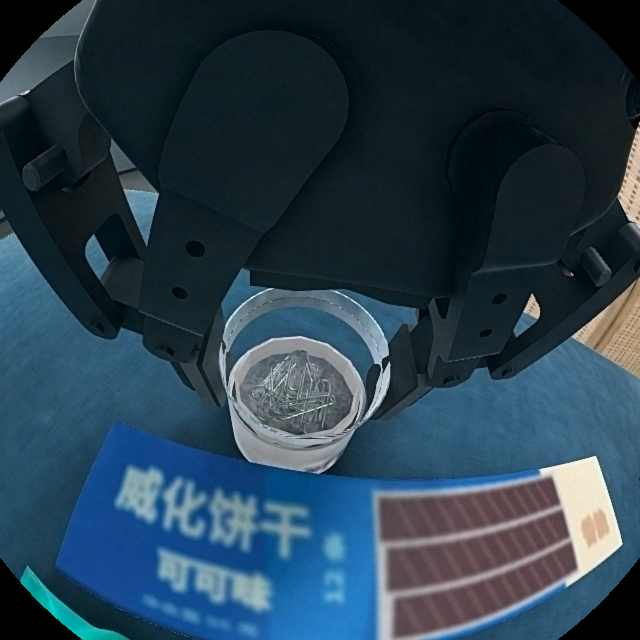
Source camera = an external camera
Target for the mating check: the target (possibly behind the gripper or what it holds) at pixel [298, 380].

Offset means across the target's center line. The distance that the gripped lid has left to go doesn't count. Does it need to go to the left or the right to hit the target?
left
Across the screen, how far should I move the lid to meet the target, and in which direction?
1 mm to the left
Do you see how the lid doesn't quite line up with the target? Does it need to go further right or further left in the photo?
It needs to go further left.
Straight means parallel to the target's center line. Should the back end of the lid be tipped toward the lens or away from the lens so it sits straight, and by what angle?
Away from the lens, 15°
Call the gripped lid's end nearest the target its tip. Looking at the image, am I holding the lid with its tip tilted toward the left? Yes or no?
Yes
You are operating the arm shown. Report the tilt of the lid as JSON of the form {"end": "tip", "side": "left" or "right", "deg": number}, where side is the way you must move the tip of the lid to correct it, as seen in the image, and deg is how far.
{"end": "tip", "side": "right", "deg": 2}
